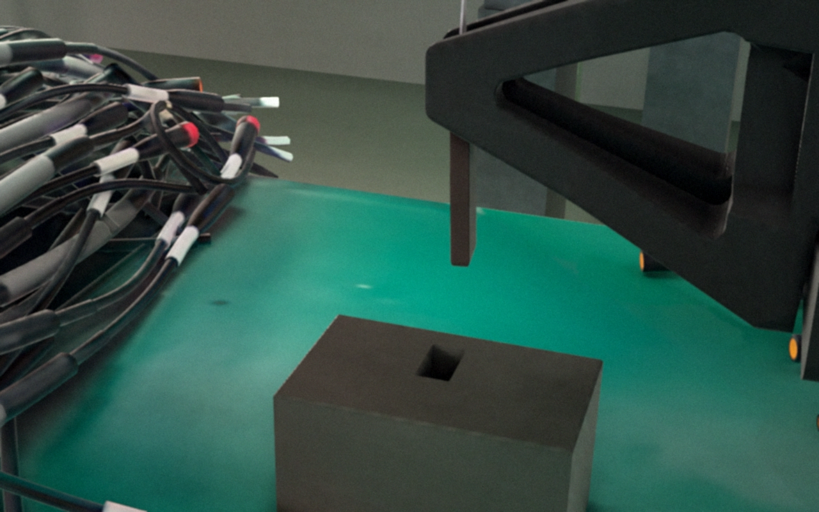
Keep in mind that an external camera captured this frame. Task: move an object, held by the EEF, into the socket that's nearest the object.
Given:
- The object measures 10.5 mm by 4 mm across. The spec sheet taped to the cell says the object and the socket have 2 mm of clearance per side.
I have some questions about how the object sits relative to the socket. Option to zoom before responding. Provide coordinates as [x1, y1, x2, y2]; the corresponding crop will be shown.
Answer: [270, 140, 640, 510]
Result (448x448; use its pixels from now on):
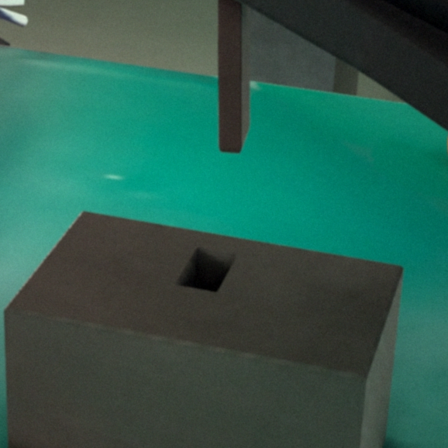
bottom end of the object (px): [234, 143]
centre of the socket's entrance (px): [206, 269]
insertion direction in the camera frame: [-0.02, 0.90, 0.43]
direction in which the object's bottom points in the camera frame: [0.02, 0.91, 0.42]
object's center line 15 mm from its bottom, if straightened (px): [238, 63]
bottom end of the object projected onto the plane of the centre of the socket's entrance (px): [228, 273]

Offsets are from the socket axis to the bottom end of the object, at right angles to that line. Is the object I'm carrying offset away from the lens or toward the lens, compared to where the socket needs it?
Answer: It's offset toward the lens.

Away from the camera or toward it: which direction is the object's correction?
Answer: Away from the camera.

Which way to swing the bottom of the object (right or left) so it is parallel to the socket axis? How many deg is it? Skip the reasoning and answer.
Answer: 3 degrees left

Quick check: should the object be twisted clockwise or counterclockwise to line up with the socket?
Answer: clockwise

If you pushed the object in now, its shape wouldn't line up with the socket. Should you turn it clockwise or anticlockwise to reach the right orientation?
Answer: Turn it clockwise.

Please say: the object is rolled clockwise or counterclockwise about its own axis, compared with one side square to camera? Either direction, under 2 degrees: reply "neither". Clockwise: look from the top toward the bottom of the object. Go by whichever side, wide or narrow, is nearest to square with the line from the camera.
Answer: clockwise
